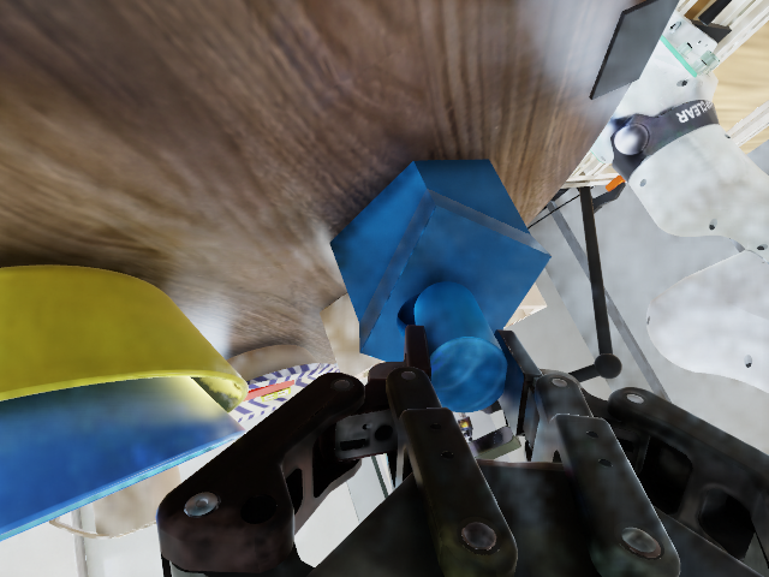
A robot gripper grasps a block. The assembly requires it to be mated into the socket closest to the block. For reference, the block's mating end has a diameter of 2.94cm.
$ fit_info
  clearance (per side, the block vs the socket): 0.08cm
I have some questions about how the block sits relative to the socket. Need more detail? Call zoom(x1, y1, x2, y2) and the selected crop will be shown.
zoom(360, 210, 580, 430)
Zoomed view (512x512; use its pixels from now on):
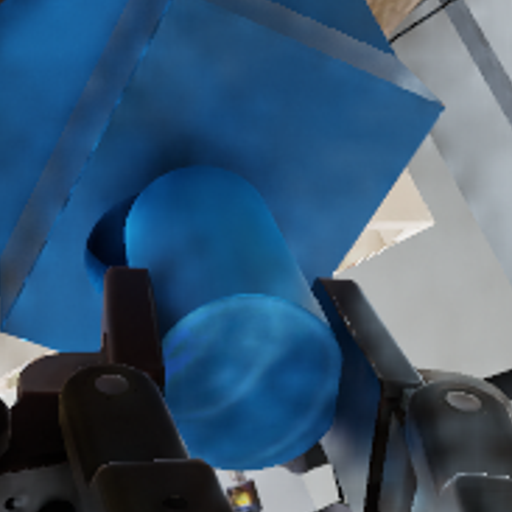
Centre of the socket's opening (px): (158, 255)
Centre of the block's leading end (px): (197, 233)
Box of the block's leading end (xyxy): [125, 164, 270, 300]
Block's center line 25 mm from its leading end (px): (214, 286)
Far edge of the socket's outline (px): (176, 312)
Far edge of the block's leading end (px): (216, 297)
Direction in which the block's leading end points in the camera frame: [0.01, -0.32, 0.95]
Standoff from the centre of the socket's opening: 5.4 mm
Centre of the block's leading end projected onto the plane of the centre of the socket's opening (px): (193, 220)

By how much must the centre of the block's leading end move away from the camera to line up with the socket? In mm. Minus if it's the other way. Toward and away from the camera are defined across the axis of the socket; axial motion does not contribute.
+5.6

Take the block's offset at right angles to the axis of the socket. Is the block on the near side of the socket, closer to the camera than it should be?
Yes

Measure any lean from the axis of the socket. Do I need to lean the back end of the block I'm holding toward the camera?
No.

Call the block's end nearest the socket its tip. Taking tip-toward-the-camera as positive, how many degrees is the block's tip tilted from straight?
-9 degrees

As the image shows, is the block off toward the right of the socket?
Yes

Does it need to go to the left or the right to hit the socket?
left
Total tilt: 9°
